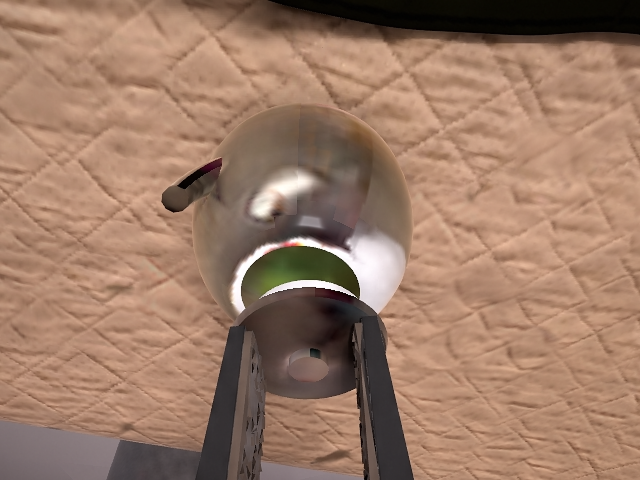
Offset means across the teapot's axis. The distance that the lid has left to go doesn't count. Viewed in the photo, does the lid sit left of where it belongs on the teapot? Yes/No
No
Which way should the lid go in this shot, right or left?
It should go left.
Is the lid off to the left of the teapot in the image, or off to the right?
It's off to the right.
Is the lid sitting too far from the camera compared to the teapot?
No
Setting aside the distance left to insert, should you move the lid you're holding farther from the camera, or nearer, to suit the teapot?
Farther
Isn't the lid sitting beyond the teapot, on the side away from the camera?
No
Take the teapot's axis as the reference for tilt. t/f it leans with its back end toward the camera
false
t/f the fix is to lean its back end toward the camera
true
